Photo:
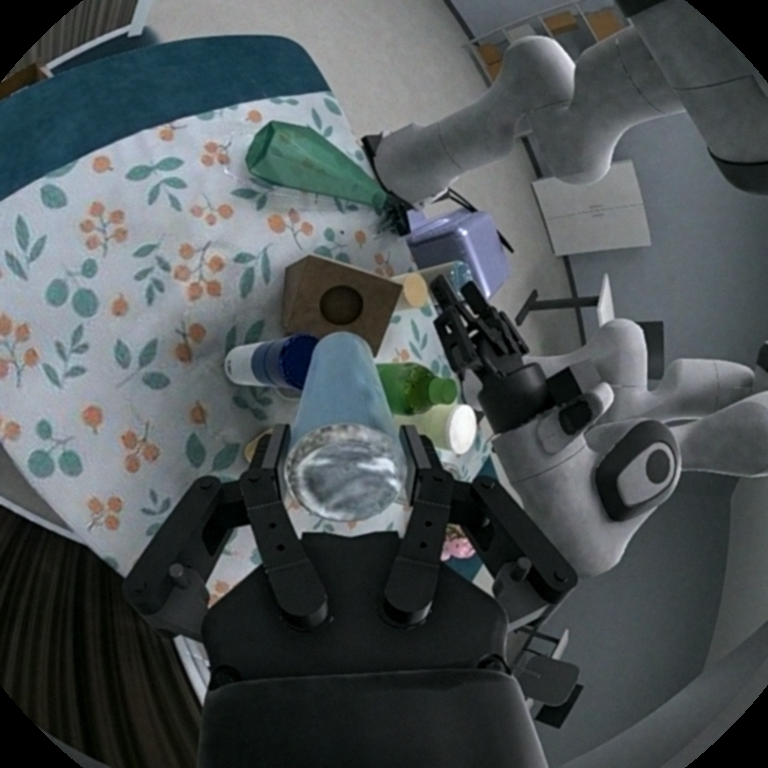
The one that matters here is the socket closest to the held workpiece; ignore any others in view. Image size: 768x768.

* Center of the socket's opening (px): [341, 308]
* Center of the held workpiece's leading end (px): [342, 361]
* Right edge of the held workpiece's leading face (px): [373, 360]
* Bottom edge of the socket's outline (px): [342, 330]
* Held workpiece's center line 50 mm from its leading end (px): [343, 387]
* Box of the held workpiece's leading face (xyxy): [311, 331, 372, 389]
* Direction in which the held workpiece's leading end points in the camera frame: [-0.12, -0.41, 0.90]
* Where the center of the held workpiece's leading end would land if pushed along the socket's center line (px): [341, 325]
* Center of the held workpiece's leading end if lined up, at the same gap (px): [342, 337]
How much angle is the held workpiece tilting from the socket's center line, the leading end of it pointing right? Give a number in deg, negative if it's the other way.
0
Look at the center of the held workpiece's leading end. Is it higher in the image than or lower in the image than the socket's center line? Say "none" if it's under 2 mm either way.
Lower
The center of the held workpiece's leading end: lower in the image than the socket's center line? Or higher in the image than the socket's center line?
Lower
